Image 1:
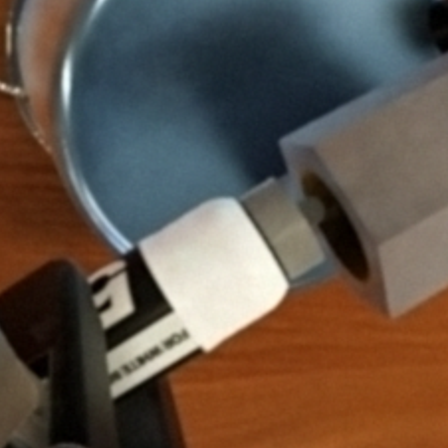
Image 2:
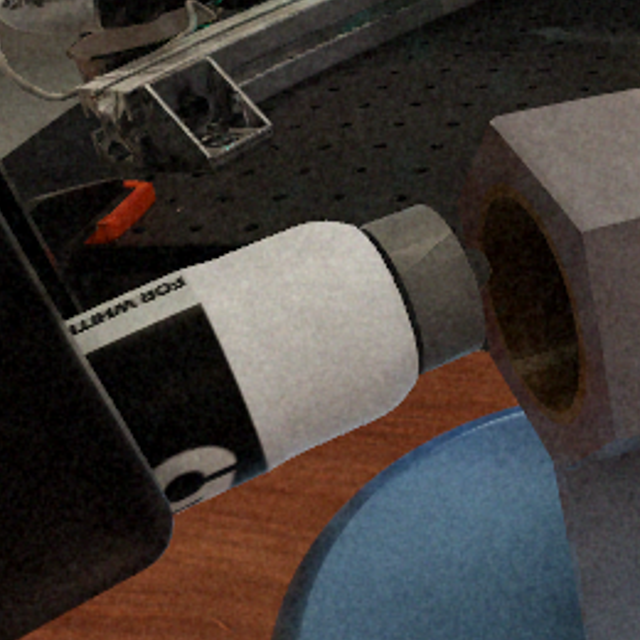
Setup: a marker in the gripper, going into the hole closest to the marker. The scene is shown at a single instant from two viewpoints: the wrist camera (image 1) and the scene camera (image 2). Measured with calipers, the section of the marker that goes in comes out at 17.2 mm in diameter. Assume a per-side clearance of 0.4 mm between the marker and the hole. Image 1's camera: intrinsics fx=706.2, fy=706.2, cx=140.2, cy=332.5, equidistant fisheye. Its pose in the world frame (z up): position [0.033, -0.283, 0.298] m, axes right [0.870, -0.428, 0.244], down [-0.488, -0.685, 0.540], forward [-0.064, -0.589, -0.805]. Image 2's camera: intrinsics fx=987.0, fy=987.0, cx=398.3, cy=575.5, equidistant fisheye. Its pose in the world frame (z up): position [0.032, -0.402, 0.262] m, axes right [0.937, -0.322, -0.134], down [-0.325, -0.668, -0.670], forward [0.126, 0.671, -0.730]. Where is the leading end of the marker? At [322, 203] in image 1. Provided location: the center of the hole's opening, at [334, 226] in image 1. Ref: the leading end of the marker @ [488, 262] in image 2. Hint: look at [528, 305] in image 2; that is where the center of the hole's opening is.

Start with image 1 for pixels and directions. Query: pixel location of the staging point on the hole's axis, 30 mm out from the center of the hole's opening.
[146, 331]
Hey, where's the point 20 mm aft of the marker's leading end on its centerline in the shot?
[196, 282]
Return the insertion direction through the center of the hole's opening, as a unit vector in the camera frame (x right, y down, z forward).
[0.87, -0.49, -0.06]
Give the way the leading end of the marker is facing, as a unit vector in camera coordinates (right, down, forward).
[0.84, -0.52, -0.16]
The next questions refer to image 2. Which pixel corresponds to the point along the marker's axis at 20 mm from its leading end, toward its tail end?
[263, 353]
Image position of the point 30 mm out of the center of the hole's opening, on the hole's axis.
[159, 420]
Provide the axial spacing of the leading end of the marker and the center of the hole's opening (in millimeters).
1.0
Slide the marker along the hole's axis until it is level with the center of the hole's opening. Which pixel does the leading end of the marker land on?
[499, 259]
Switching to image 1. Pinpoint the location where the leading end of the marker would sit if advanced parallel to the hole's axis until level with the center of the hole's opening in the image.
[328, 199]
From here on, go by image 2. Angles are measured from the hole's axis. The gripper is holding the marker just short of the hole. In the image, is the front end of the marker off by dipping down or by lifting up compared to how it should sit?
up
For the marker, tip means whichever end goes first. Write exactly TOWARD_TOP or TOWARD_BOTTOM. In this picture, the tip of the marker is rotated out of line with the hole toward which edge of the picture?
TOWARD_TOP
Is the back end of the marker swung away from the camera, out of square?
No
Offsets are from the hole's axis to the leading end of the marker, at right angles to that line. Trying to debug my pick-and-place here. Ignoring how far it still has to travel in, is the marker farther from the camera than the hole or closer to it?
Farther
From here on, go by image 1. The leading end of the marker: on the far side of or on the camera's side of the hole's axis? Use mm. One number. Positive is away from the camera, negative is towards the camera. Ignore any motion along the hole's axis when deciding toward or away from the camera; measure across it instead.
-4.4
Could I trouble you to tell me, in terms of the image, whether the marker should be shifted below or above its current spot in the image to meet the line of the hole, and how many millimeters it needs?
Below, 3.5 mm
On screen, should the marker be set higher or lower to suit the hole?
lower
